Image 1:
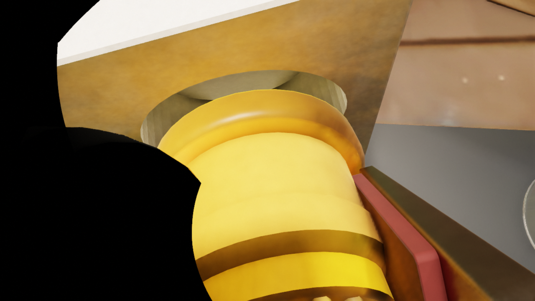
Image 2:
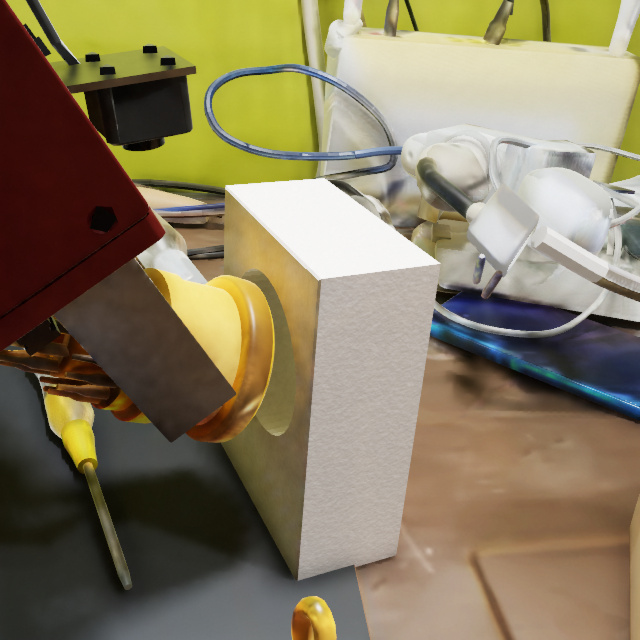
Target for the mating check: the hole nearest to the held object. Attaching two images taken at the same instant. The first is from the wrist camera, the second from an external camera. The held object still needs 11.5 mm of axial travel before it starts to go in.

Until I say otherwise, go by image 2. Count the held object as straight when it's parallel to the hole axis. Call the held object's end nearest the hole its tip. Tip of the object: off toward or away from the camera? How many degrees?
Away, 15°

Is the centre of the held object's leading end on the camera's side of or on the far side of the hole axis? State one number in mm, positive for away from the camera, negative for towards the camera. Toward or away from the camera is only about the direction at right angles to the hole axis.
-0.1

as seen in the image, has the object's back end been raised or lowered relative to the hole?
it's been raised.

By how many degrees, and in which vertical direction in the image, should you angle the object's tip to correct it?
17° up
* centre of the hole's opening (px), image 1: (247, 128)
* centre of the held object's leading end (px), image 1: (257, 166)
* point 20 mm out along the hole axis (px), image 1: (259, 195)
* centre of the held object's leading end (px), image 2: (231, 360)
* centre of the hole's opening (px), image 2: (262, 352)
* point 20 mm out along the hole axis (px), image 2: (207, 361)
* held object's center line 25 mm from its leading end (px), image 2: (166, 349)
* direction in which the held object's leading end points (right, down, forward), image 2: [0.79, 0.18, 0.58]
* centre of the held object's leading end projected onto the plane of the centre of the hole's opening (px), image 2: (263, 355)
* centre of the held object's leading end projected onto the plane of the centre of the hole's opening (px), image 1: (250, 129)

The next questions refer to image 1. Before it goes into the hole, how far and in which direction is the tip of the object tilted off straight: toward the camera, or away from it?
22° away from the camera

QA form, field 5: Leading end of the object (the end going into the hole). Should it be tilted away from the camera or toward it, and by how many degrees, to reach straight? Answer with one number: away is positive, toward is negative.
-22°
